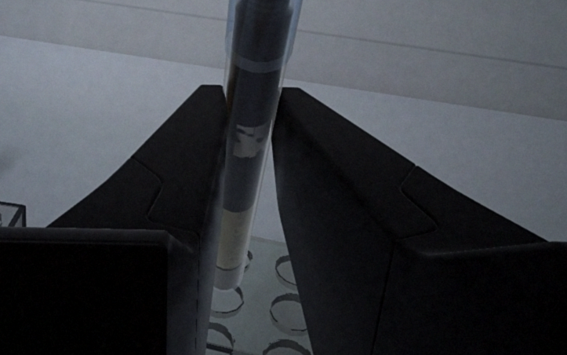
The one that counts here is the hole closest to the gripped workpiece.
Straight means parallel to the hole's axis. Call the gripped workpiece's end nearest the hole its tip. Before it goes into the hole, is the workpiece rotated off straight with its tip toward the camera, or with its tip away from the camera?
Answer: It's rotated with its tip away from the camera.
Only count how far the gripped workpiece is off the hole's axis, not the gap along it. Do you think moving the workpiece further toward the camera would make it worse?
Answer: No
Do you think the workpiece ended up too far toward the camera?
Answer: No
